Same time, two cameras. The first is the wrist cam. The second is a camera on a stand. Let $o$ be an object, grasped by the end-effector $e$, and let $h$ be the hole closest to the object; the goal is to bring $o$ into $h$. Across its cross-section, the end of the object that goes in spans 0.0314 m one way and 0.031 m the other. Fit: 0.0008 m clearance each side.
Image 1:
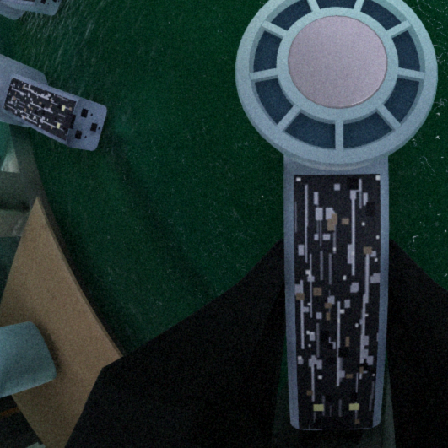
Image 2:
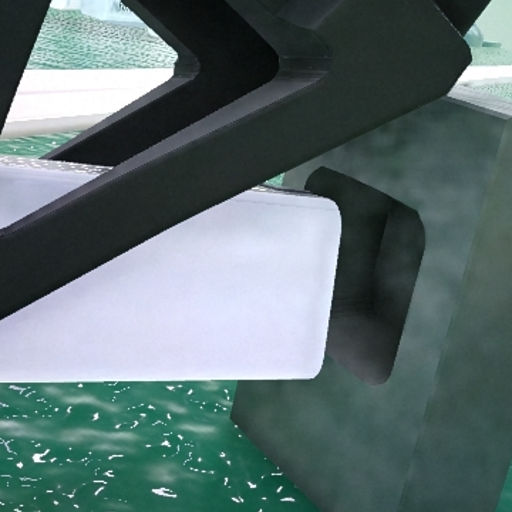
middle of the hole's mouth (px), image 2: (345, 270)
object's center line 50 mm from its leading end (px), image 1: (335, 291)

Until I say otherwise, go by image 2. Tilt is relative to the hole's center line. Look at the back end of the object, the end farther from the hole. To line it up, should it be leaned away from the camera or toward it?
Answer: Toward it

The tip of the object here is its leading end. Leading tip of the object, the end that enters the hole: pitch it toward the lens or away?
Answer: Away

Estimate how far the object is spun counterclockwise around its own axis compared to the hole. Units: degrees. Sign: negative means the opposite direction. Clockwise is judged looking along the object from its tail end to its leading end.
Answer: 11

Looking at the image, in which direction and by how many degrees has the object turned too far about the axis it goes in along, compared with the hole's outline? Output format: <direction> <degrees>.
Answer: counterclockwise 11
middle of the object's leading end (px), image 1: (334, 406)
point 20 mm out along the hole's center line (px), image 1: (309, 385)
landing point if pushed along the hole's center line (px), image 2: (321, 273)
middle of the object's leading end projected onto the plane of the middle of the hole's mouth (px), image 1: (338, 418)
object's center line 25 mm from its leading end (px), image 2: (157, 267)

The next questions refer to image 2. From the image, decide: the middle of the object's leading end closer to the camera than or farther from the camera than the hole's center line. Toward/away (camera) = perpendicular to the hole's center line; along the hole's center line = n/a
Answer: farther

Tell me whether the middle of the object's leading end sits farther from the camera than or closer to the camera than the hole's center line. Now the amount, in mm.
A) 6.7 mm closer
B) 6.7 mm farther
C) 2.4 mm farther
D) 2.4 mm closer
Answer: B
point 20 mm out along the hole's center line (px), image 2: (254, 275)
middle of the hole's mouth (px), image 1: (321, 423)
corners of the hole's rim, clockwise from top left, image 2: (310, 157), (433, 216), (384, 397), (274, 315)
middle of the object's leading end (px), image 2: (292, 274)

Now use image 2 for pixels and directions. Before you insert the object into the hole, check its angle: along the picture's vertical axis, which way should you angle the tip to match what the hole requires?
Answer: Up

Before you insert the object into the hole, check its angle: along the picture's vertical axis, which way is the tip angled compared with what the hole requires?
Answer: Down
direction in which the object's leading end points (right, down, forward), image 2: [0.88, 0.10, 0.46]

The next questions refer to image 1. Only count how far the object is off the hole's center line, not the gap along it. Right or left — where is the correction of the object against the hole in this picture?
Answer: Left

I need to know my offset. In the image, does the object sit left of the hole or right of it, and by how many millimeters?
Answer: Right of it, 6.7 mm

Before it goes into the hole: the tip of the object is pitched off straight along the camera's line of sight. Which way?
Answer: Away from the lens
